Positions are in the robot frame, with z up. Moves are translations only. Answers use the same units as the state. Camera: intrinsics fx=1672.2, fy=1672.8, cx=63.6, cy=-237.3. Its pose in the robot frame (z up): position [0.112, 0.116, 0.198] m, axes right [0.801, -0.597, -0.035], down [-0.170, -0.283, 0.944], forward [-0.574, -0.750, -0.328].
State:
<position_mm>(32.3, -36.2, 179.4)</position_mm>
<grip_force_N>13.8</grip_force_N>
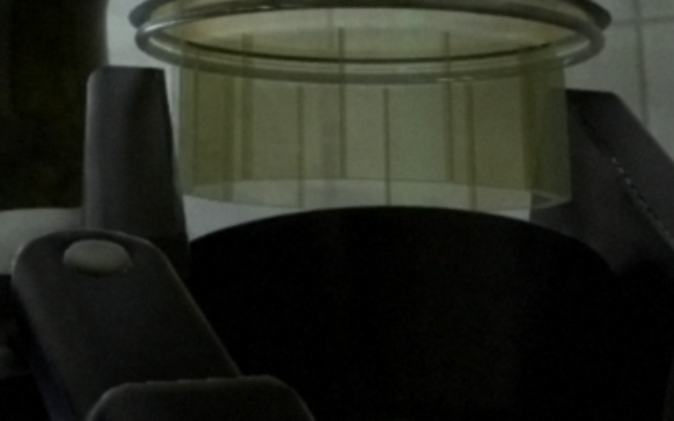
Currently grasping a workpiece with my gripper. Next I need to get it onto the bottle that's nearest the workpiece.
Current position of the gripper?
(32.3, -36.2, 179.4)

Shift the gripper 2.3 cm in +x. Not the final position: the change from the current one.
(23.0, 0.0, 0.0)
